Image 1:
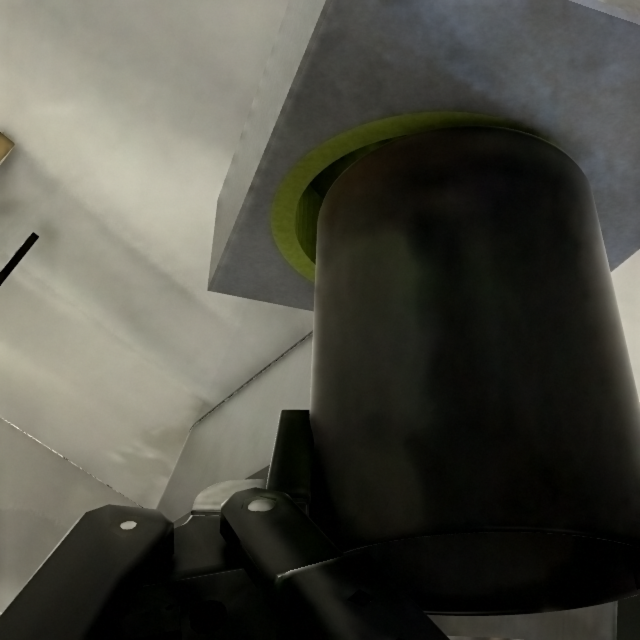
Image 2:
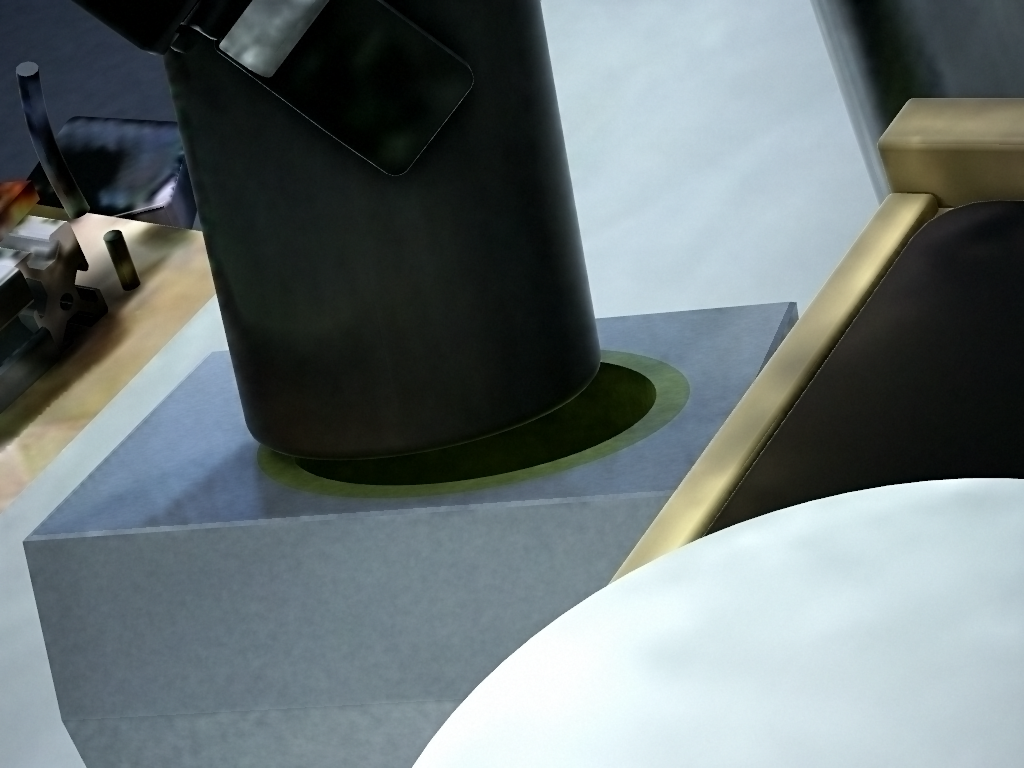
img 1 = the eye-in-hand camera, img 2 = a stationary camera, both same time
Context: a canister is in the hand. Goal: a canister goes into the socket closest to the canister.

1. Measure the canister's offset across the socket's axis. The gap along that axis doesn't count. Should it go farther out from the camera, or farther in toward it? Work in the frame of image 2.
Farther in toward the camera, 4.9 mm.

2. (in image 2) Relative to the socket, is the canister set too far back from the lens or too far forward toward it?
Too far back from the lens, 4.9 mm.

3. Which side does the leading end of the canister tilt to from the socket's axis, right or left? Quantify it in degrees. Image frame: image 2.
right, 1.5°

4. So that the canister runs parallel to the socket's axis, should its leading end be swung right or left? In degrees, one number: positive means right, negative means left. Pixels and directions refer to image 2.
-1.5

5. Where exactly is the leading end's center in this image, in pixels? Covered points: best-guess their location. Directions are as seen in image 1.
(451, 219)

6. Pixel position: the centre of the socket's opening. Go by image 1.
(424, 226)

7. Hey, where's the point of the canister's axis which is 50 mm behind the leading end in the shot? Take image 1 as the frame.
(468, 412)

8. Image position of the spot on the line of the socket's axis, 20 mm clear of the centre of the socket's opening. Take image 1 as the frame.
(428, 294)

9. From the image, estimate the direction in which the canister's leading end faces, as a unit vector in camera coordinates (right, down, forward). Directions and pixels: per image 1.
[0.02, -0.85, 0.52]

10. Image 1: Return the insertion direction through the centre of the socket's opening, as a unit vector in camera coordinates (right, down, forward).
[0.02, -0.87, 0.50]

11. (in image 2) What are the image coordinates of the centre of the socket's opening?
(472, 418)

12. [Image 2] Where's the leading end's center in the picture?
(425, 399)

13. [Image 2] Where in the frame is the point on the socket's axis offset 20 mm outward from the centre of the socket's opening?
(454, 311)

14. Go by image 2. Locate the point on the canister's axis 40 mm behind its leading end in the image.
(382, 183)

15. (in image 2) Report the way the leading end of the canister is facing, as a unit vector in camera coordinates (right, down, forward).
[0.18, 0.94, 0.30]

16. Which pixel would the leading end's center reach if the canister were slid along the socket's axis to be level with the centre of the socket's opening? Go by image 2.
(429, 417)

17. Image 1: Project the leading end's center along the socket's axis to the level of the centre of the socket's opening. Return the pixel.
(450, 207)
